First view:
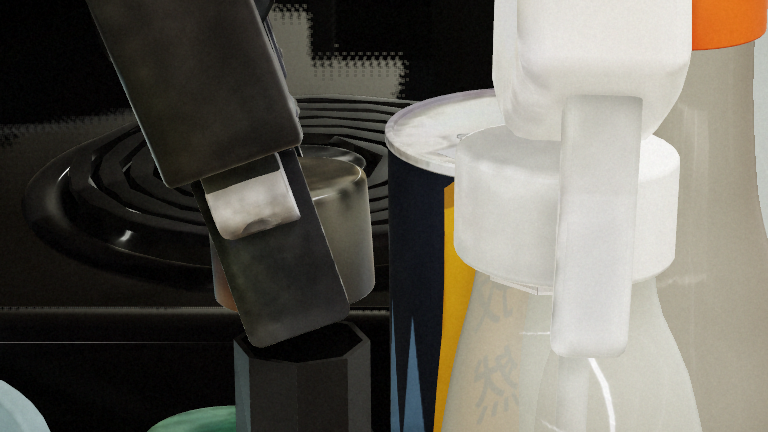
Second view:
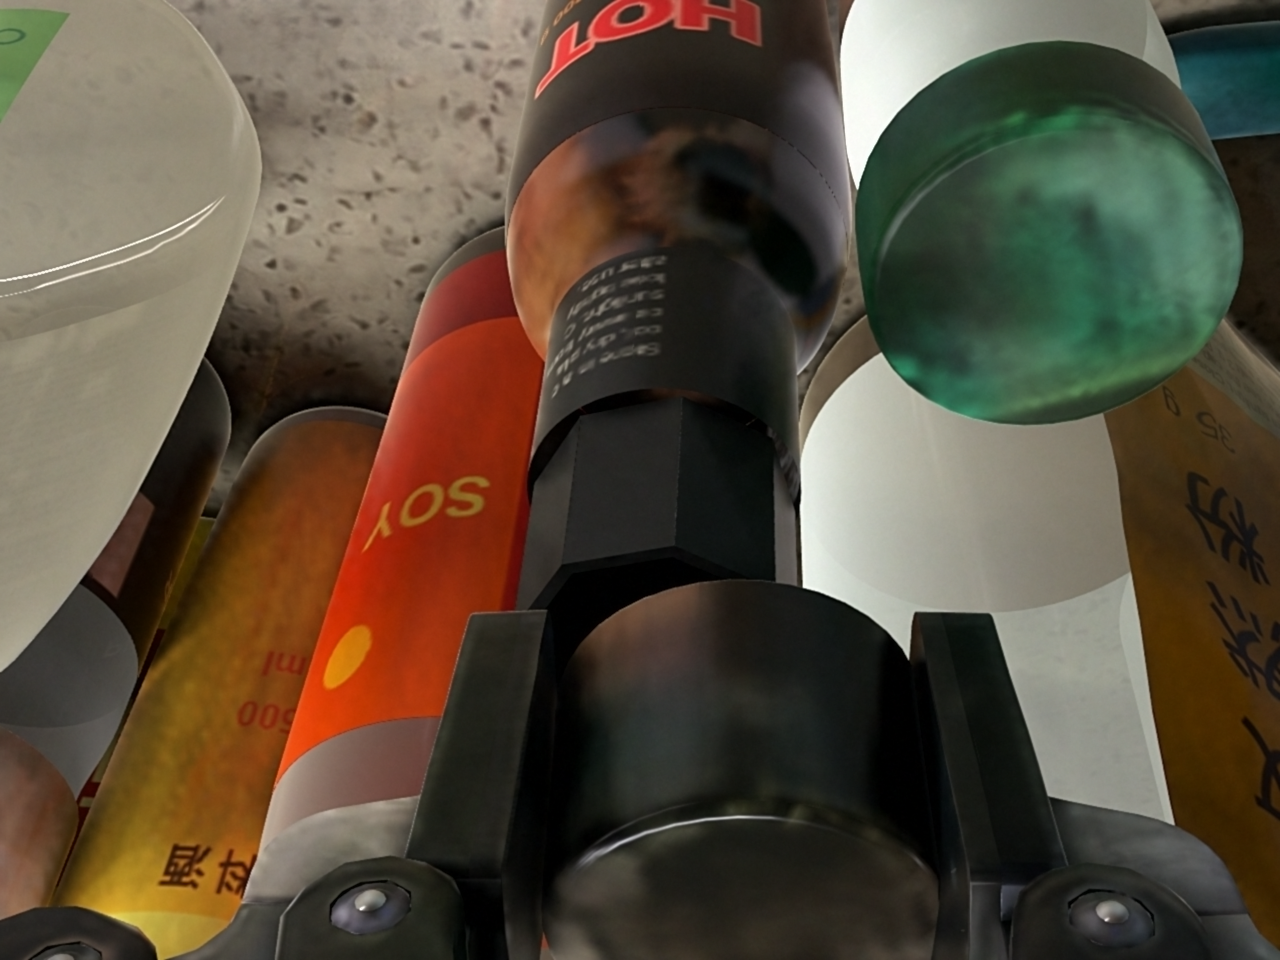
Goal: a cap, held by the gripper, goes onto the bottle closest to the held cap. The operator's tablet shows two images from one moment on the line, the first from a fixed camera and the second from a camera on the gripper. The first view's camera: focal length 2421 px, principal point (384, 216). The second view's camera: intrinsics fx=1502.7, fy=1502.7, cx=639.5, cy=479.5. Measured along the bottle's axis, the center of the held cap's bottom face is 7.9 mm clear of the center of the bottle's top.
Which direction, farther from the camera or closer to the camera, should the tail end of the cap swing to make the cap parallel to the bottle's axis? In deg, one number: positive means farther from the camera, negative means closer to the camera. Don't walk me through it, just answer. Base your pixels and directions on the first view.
-1
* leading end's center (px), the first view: (295, 290)
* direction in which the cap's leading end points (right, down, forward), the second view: [0.03, -0.64, 0.77]
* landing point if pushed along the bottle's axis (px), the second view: (738, 644)
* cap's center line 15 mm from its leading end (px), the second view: (740, 840)
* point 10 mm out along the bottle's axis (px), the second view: (651, 727)
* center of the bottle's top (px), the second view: (655, 646)
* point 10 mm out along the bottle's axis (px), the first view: (299, 294)
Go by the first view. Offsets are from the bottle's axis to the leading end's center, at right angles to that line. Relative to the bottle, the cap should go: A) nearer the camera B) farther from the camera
A
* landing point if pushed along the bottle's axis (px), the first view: (295, 325)
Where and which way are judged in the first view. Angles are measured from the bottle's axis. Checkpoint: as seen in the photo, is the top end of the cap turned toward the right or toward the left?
left
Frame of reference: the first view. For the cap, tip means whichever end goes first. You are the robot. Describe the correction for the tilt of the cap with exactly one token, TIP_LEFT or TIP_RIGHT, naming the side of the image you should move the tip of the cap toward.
TIP_LEFT
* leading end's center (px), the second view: (737, 708)
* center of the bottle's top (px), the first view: (300, 339)
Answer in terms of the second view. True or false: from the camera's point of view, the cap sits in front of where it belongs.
True
